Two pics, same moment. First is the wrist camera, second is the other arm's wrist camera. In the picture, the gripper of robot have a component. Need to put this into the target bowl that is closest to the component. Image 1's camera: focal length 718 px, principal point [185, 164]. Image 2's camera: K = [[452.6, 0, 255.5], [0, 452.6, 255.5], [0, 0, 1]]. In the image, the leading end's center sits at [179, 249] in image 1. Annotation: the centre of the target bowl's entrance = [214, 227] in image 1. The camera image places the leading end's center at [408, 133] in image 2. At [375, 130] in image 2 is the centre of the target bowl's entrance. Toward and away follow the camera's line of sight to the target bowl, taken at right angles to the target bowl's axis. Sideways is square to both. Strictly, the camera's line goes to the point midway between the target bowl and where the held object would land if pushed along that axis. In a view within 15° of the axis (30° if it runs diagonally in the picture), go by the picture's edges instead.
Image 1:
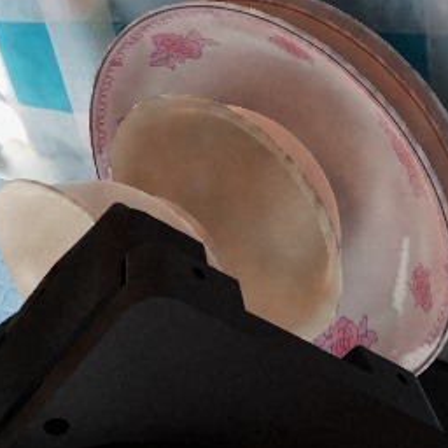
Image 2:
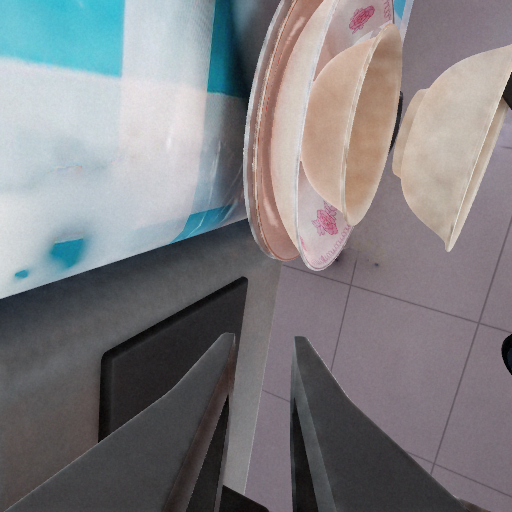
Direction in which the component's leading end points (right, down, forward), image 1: [0.67, -0.51, 0.54]
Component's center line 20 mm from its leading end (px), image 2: [443, 141]
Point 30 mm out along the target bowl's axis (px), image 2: [427, 138]
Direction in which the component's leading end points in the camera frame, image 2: [-0.85, -0.33, 0.41]
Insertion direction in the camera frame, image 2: [-0.89, -0.26, 0.39]
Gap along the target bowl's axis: 19.2 mm
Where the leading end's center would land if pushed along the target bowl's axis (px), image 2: [375, 128]
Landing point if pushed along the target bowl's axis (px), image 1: [211, 224]
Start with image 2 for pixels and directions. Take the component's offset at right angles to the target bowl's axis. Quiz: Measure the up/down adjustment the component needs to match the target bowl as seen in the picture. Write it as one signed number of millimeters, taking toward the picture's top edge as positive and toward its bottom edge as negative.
-1.1 mm
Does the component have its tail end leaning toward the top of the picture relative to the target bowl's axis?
No
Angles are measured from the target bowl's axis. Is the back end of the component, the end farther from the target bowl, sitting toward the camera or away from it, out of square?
Toward the camera
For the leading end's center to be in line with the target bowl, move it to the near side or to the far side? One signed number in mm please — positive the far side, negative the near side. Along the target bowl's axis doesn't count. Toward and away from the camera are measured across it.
1.3
